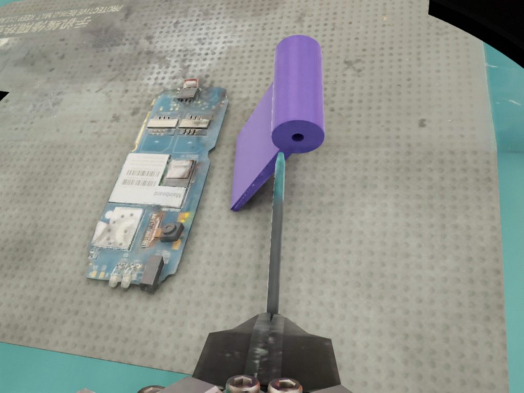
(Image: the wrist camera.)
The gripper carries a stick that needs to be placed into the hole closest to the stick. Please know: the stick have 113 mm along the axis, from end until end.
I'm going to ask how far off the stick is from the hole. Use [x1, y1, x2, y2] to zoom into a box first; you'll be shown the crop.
[240, 110, 350, 220]
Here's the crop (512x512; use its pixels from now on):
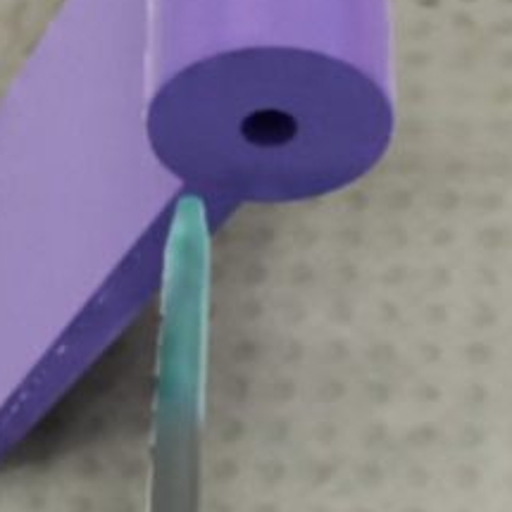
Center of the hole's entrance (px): (268, 128)
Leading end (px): (190, 202)
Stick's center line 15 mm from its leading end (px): (181, 363)
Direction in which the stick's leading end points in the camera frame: [0.06, -0.85, 0.52]
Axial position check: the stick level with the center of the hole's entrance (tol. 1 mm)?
No
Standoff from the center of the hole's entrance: 3.3 mm
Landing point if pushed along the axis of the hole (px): (190, 170)
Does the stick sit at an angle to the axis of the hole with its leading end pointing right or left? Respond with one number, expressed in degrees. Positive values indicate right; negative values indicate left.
1
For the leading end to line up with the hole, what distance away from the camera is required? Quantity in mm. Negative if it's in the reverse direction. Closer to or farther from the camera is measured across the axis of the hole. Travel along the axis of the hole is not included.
-5.4
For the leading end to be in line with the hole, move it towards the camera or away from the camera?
Towards
